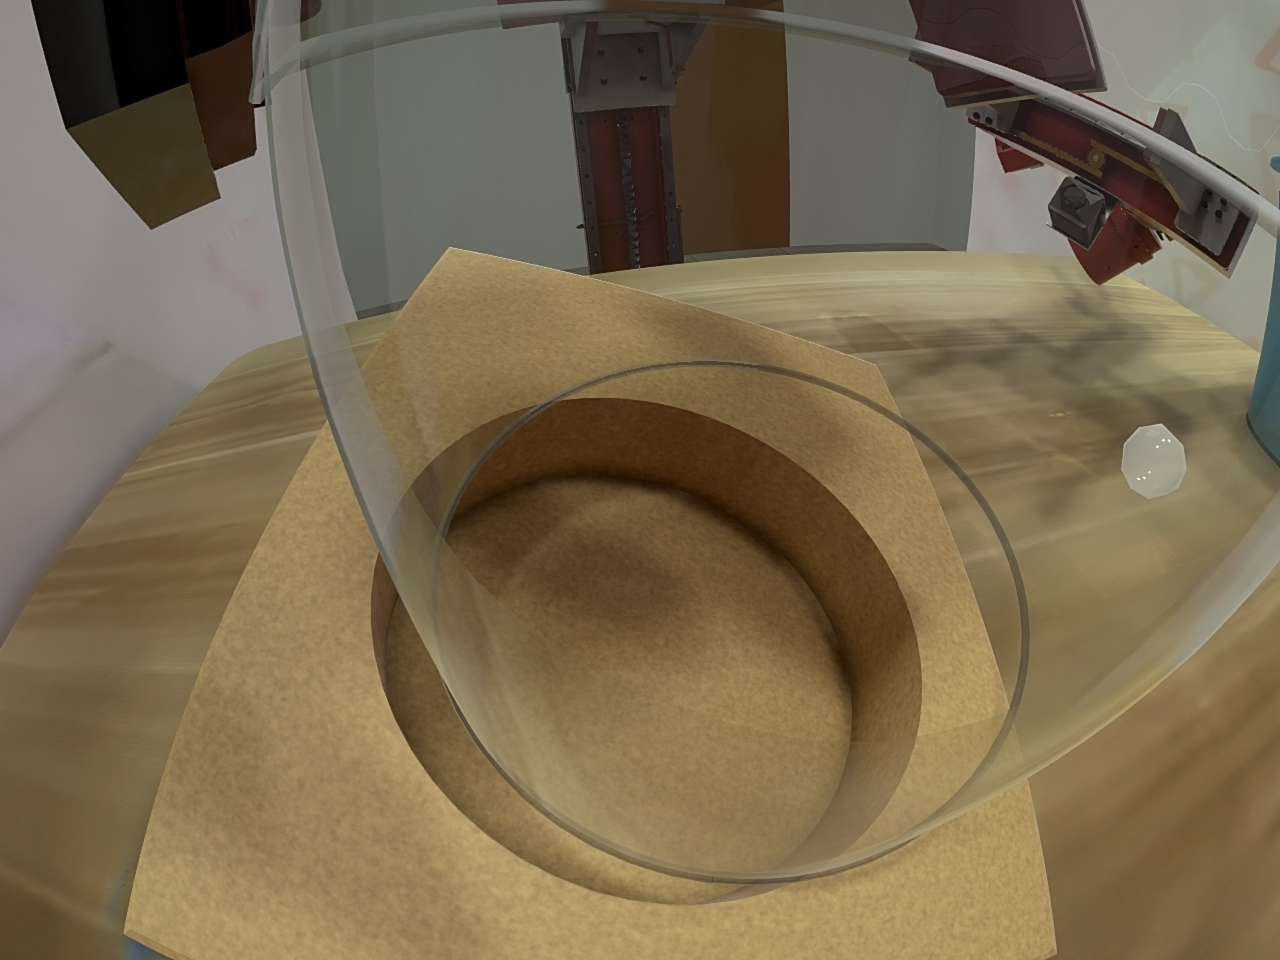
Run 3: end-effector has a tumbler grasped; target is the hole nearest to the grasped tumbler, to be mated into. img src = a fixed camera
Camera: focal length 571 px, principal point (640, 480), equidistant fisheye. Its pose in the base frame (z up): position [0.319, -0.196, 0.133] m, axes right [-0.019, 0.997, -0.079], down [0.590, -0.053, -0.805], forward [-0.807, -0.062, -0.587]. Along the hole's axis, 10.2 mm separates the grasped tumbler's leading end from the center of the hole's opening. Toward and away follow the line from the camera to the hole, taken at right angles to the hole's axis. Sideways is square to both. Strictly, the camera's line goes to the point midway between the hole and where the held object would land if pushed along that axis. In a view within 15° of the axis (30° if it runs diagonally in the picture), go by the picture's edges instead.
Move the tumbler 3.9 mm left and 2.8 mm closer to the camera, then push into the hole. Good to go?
No. Tilt the tumbler's tail end 12° right and 9° farther from the camera, pivoting on its leading end. Then make that move, and push it straight in.
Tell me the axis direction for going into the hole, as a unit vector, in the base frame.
[-0.16, -0.35, -0.92]
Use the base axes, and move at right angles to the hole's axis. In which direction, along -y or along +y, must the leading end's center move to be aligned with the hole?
-y
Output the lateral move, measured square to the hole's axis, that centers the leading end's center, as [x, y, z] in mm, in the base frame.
[0.6, -4.5, 1.6]
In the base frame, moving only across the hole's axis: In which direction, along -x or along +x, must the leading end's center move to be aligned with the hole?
+x
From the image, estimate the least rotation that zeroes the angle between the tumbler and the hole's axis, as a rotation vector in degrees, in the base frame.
[-14, -1, 3]
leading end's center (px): (749, 550)
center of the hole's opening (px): (682, 593)
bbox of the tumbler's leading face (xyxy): [430, 363, 1027, 884]
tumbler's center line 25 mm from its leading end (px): (797, 376)
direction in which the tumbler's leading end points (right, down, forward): [-0.03, 0.68, 0.73]
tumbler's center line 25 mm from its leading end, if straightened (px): (859, 384)
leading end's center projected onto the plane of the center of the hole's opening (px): (716, 596)
